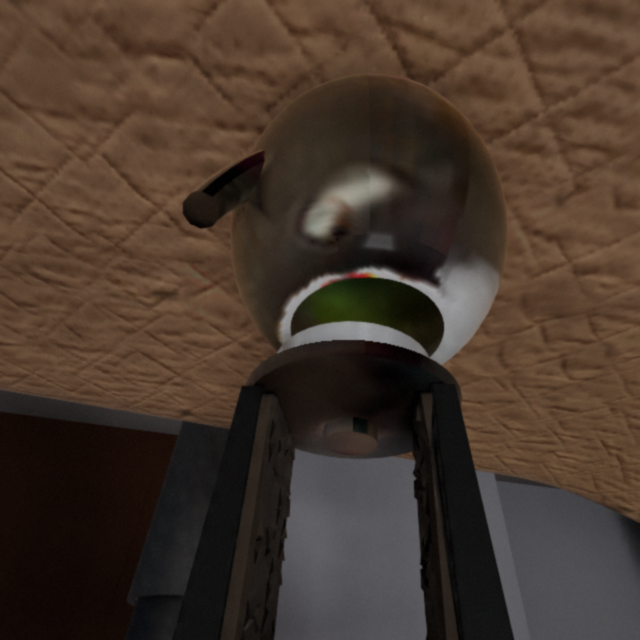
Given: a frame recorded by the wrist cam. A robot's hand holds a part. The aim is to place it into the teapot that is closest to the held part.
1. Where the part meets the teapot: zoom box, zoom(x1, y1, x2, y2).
zoom(210, 230, 580, 600)
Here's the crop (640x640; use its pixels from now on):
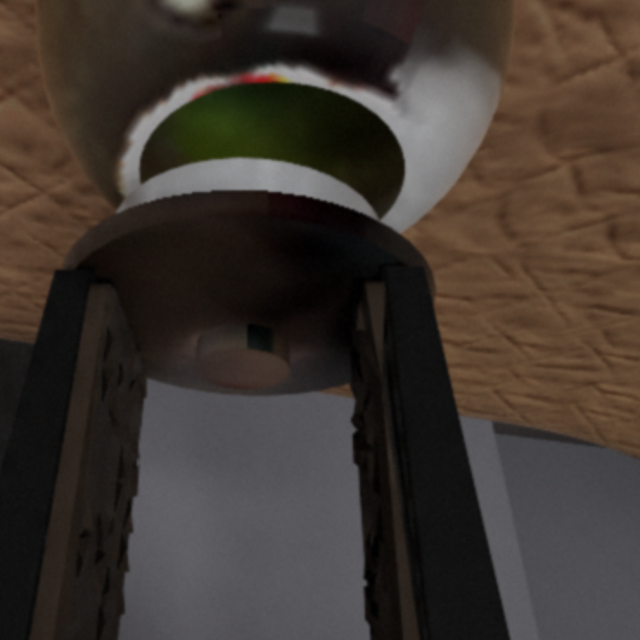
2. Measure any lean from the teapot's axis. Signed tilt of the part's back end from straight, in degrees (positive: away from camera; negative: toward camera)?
+3°
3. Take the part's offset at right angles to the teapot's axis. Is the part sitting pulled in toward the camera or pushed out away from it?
Pulled in toward the camera, 5.1 mm.
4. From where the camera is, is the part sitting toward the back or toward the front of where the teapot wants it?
front
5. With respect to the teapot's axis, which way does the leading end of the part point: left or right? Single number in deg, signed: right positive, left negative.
0
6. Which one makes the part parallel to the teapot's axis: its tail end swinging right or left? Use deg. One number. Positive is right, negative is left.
0
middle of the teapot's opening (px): [269, 180]
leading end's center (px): [245, 244]
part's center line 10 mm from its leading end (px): [243, 312]
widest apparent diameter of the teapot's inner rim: 266 px
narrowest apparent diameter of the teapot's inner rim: 176 px
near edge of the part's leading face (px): [243, 157]
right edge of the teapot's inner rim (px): [404, 181]
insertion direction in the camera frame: [0.06, -0.73, 0.68]
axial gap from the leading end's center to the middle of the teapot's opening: 15.7 mm
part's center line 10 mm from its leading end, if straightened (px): [244, 310]
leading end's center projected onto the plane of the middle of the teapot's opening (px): [246, 157]
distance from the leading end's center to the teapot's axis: 6.2 mm
